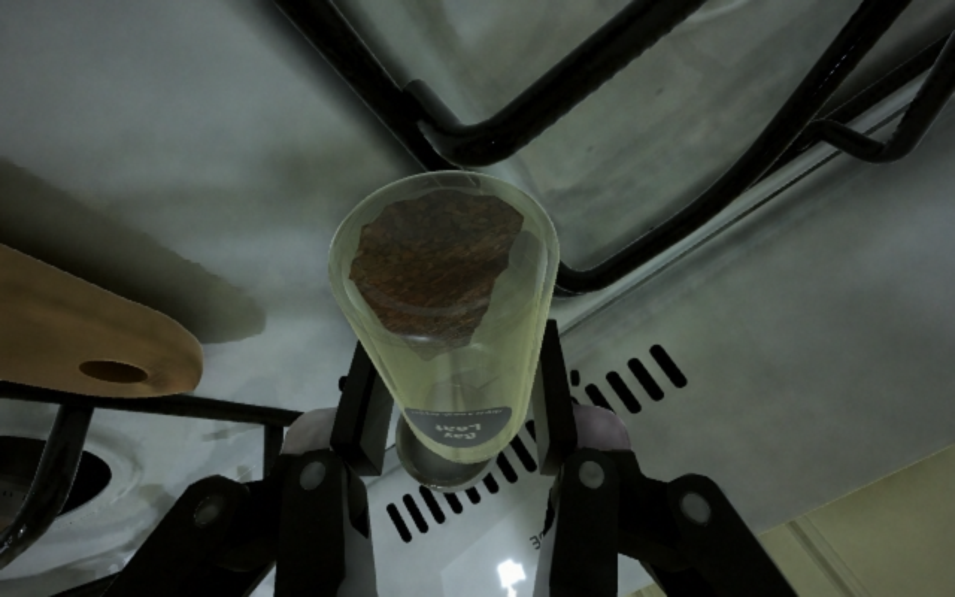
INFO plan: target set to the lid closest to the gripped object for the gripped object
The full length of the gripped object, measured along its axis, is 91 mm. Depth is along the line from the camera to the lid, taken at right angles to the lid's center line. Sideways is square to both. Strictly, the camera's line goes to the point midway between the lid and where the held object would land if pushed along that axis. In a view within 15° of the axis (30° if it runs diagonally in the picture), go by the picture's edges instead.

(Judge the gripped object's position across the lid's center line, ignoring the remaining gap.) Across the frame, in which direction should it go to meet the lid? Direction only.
left
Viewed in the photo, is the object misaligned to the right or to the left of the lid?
Right
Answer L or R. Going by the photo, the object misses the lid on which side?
R
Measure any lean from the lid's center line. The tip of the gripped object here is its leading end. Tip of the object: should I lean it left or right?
Right.
